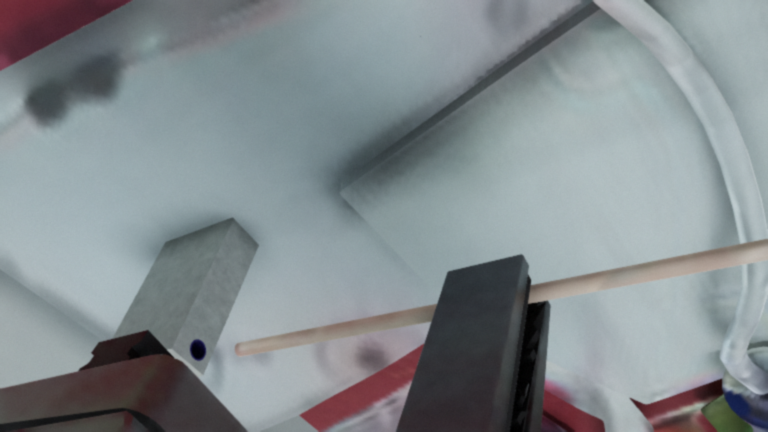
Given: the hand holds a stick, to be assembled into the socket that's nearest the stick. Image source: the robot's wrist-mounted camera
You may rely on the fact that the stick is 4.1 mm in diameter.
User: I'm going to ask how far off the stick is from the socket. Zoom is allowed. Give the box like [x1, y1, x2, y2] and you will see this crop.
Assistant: [170, 260, 330, 420]
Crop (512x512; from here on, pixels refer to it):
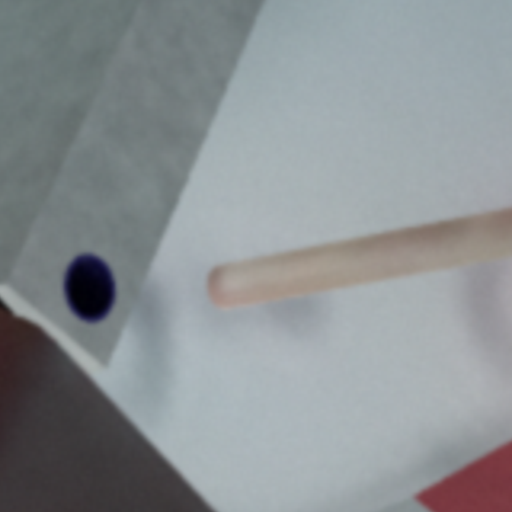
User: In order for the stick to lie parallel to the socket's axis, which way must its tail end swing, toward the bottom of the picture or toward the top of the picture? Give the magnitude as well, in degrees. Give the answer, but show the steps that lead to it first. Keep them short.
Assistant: Leading end at (219, 287)
20 mm back along its center line: (384, 256)
If it were straight, that would be at (384, 253)
The difference has a component of 3.2 px toward the bottom of the picture
At about 11.35 px/mm, that's 3.2 / 11.35 = 0.3 mm
Its tail end leans asin(0.3 / 20) = 1° that way, so its leading end points toward the top of the picture
So: Up, 1 degree
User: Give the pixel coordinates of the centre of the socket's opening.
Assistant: (90, 288)
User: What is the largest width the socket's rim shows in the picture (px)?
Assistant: 57 px
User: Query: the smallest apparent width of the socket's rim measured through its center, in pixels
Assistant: 42 px
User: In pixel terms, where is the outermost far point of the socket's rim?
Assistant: (110, 283)
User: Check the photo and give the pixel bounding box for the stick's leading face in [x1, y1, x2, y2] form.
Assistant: [203, 265, 235, 310]
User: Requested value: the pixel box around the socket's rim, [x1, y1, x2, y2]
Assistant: [68, 259, 111, 316]
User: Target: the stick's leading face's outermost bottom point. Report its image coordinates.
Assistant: (223, 310)
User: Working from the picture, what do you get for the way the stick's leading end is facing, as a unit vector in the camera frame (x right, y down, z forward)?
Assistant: [-0.83, 0.23, 0.50]
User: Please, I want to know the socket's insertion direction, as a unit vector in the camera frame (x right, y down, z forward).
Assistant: [-0.83, 0.25, 0.50]
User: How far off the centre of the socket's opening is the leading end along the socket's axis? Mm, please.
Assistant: 16.3 mm
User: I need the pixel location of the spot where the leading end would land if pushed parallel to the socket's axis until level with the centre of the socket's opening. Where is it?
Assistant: (95, 313)
